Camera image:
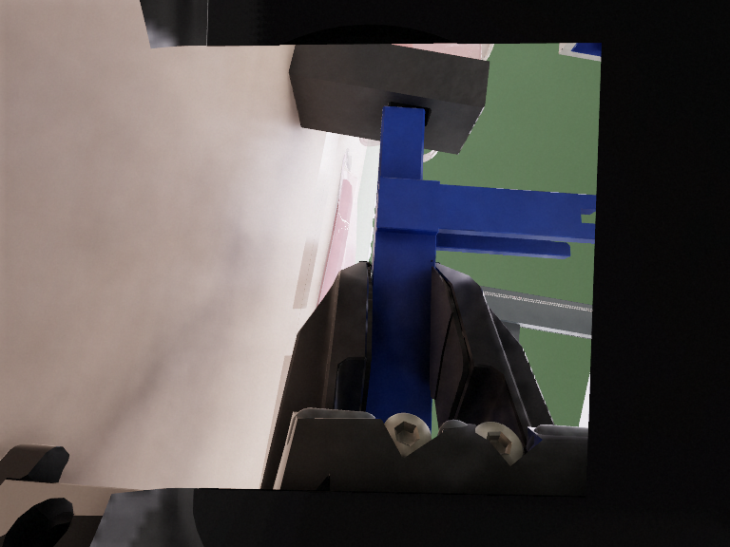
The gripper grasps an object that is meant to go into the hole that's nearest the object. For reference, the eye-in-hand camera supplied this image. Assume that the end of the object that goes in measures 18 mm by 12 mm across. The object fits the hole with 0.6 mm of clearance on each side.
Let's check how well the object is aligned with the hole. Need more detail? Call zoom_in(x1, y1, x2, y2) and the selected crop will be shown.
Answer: zoom_in(310, 40, 500, 230)
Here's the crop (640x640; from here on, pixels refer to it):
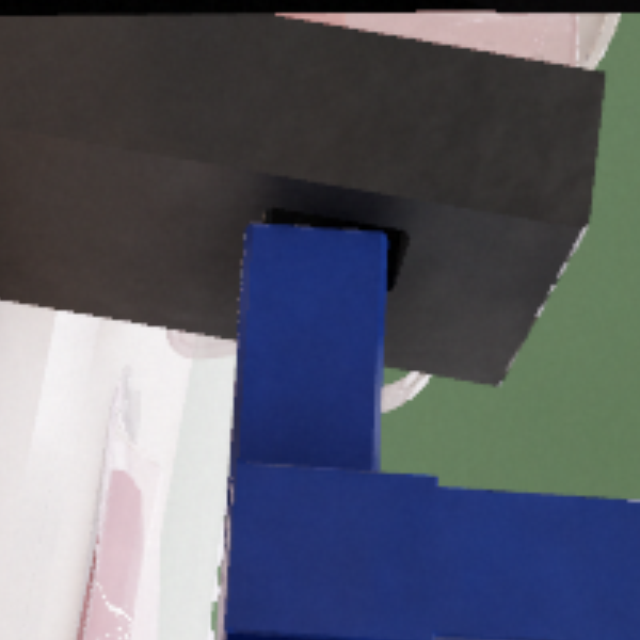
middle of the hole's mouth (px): (330, 252)
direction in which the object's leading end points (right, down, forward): [0.07, -0.97, 0.23]
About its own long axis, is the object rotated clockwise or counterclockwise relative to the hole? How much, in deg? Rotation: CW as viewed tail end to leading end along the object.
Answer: 2° counterclockwise
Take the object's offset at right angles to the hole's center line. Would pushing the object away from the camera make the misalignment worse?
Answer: No
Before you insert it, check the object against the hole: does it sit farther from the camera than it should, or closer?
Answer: Closer
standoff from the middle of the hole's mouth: 3.5 mm
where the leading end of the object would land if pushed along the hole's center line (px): (316, 230)
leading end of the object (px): (312, 253)
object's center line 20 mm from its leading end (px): (305, 391)
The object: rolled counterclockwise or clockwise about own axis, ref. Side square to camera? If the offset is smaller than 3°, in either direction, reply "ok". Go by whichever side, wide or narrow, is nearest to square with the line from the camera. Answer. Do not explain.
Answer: clockwise
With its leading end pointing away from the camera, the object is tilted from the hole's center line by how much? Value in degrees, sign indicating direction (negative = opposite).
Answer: 1
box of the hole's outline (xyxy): [255, 206, 412, 294]
